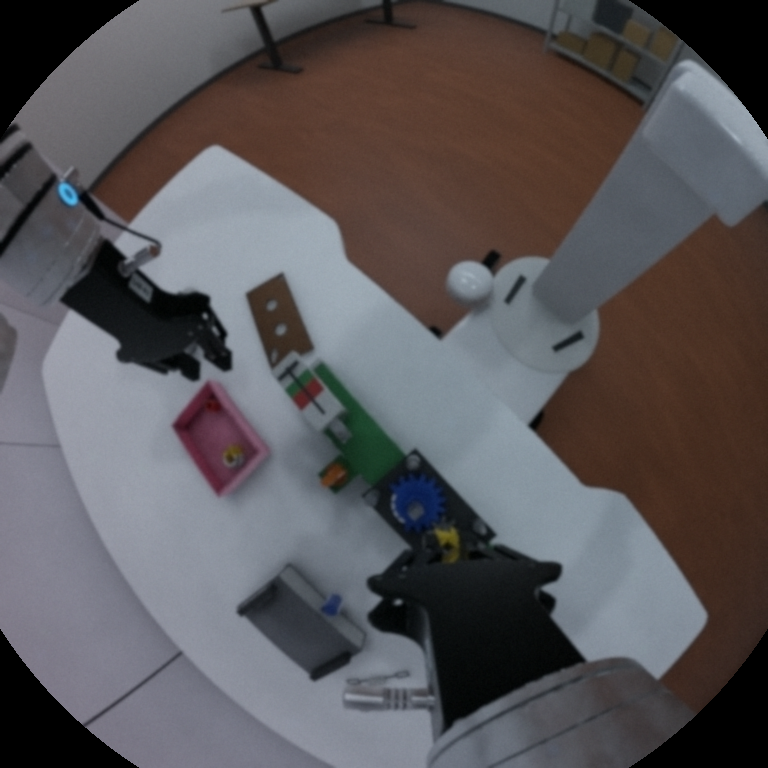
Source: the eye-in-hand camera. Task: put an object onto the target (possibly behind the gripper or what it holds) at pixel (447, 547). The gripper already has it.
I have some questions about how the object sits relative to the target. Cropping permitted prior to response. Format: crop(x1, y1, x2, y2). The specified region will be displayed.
crop(390, 480, 490, 580)
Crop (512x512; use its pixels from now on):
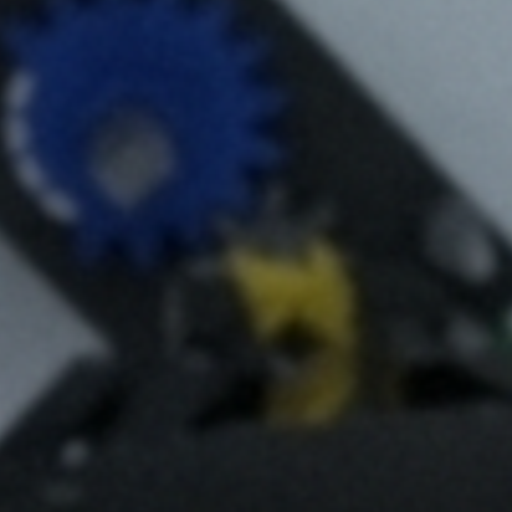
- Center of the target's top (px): (293, 345)
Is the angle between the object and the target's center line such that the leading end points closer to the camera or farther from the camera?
Farther
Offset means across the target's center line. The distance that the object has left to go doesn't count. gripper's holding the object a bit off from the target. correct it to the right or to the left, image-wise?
to the right
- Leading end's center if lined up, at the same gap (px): (295, 355)
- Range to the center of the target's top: 22.6 cm
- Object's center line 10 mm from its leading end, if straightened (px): (288, 371)
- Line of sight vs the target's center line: 22 deg
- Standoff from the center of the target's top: 3.6 mm
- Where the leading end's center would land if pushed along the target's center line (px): (278, 335)
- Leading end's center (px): (281, 344)
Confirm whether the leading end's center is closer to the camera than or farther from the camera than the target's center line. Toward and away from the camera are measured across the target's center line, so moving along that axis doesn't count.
Closer
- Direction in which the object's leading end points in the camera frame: [0.04, 0.33, 0.94]
